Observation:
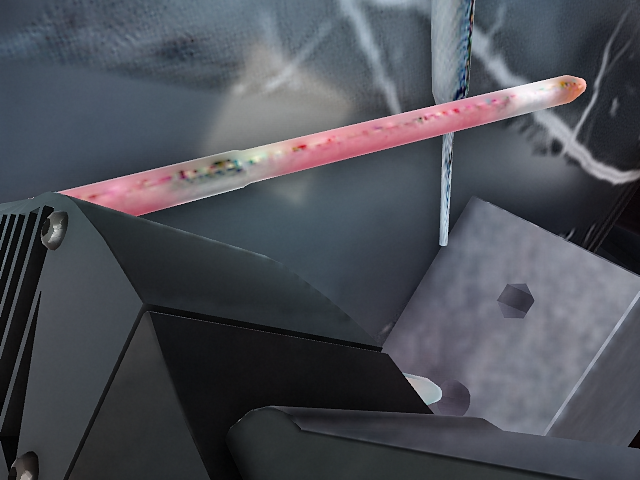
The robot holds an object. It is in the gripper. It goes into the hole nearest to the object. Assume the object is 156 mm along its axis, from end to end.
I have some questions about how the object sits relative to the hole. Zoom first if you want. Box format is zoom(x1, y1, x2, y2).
zoom(390, 330, 490, 430)
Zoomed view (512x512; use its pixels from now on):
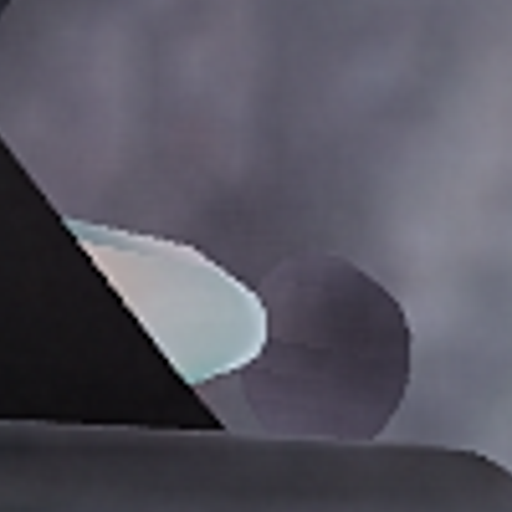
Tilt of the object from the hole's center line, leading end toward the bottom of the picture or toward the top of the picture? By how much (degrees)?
0°
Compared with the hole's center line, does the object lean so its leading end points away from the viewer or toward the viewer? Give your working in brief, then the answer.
If it were straight, the object would be seen about 37° from end-on
It's seen about 41° from end-on
Its tail end leans 41 - 37 = 4° away from the viewer, so its leading end points toward the viewer
So: toward
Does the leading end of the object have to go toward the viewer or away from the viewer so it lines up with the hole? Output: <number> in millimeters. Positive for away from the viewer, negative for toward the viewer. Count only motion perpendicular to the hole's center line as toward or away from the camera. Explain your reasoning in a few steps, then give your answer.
Leading end at (237, 327), hole at (322, 351)
Gap along the axis ≈ 4.5 mm
Pushed straight in, it lands at (287, 336)
Its miss has a component of 37.1 px away from the viewer
Scale that way ≈ 15.66 px/mm
Offset = 37.1 / 15.66 = 2.4 mm
So: -2.4
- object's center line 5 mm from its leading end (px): (174, 314)
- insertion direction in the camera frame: [0.74, 0.30, 0.61]
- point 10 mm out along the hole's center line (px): (209, 329)
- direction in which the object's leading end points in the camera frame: [0.78, 0.29, 0.55]
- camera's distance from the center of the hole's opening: 15.6 cm
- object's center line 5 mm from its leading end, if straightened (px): (180, 315)
